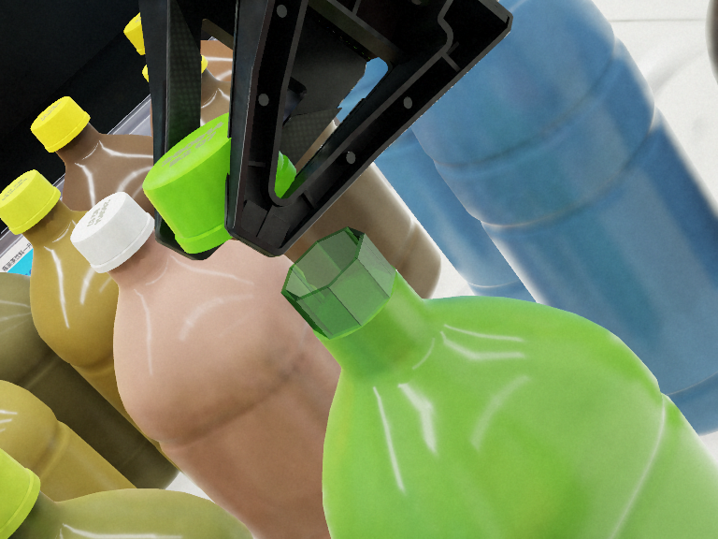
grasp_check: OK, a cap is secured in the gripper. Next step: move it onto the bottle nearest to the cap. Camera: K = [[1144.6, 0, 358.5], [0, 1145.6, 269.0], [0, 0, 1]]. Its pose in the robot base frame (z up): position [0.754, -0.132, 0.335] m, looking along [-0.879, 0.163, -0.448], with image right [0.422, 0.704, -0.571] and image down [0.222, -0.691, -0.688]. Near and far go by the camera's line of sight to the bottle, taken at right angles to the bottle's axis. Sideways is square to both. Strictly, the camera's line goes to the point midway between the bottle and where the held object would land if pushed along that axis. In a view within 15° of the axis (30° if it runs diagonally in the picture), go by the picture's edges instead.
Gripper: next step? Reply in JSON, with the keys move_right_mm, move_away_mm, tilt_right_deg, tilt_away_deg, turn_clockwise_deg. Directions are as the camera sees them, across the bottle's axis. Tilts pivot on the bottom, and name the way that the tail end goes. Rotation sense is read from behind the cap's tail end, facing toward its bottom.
{"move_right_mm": 6.6, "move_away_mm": 3.6, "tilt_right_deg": -4, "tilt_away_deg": -4, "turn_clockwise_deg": 0}
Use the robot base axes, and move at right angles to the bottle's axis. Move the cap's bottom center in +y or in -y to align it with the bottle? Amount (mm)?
+y, 7.1 mm
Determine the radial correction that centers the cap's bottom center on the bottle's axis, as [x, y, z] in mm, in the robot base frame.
[-2.6, 7.1, 0.0]
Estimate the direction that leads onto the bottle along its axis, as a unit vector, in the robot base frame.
[0.00, 0.00, -1.00]
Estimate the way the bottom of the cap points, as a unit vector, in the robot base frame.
[0.06, -0.07, -1.00]
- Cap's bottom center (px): (239, 208)
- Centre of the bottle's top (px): (322, 263)
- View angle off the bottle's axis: 65°
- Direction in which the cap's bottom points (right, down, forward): [0.54, 0.75, 0.38]
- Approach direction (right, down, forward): [0.57, 0.69, 0.45]
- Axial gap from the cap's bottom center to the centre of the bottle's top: 26.6 mm
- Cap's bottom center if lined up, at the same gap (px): (257, 186)
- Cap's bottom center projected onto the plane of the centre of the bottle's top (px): (306, 285)
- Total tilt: 6°
